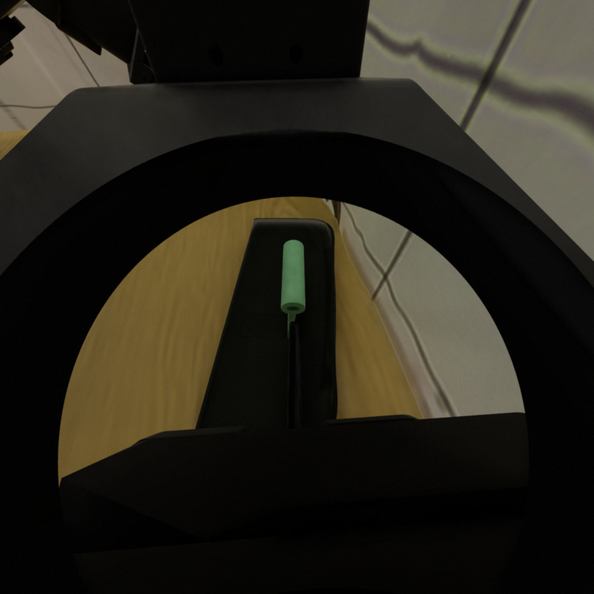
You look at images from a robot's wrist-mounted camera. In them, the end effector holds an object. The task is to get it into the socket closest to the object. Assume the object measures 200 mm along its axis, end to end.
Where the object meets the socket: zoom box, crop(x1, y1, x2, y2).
crop(220, 290, 340, 410)
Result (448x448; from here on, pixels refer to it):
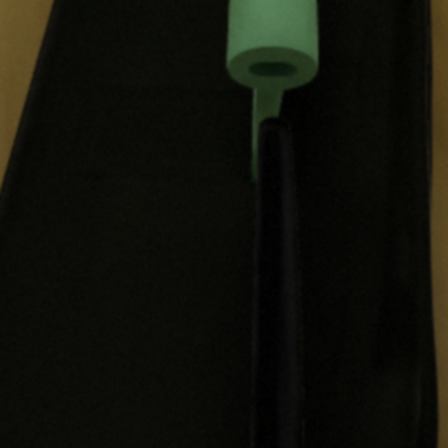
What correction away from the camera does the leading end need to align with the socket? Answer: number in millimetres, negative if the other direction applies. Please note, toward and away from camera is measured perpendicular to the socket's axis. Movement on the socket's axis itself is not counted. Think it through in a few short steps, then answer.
Leading end at (274, 117), socket at (272, 69)
Gap along the axis ≈ 8.5 mm
Pushed straight in, it lands at (274, 64)
Its miss has a component of 5.3 px nearer to the camera
Scale that way ≈ 3.38 px/mm
Offset = 5.3 / 3.38 = 1.6 mm
Final answer: +1.6
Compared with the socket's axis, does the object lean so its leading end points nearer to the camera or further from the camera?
nearer
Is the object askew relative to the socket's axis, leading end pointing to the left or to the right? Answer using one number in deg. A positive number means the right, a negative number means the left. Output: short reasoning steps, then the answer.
Leading end at (274, 117)
30 mm back along its center line: (274, 348)
If it were straight, that would be at (273, 345)
The difference has a component of 1.6 px to the right
At about 8.09 px/mm, that's 1.6 / 8.09 = 0.2 mm
Its back end leans asin(0.2 / 30) = 0° that way
Final answer: 0
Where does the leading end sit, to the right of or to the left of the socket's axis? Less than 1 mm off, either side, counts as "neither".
neither
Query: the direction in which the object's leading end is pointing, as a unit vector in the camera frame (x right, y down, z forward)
[-0.01, -0.95, 0.30]
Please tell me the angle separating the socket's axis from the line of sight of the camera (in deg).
61°
